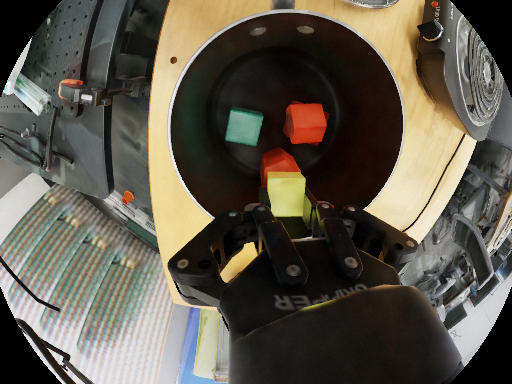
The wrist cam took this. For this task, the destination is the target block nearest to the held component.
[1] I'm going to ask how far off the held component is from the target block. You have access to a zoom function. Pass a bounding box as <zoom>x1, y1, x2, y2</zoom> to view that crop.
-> <zoom>250, 140, 350, 240</zoom>
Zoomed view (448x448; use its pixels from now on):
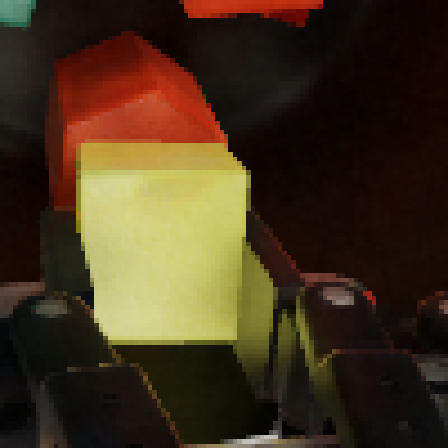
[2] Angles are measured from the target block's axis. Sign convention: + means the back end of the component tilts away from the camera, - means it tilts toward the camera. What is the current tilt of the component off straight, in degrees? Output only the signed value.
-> -16
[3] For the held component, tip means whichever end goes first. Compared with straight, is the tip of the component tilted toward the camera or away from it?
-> The tip is tilted 16° away from the camera.
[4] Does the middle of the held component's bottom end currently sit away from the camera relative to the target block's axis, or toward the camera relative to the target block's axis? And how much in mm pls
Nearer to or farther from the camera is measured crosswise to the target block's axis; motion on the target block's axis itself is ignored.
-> Away, 2.7 mm
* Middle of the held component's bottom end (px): (150, 218)
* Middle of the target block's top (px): (140, 177)
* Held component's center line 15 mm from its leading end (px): (156, 239)
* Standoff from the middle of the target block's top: 13.1 mm
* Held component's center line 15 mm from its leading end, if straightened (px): (161, 258)
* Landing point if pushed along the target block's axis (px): (141, 188)
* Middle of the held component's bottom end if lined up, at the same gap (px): (149, 206)
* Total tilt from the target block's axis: 16 degrees
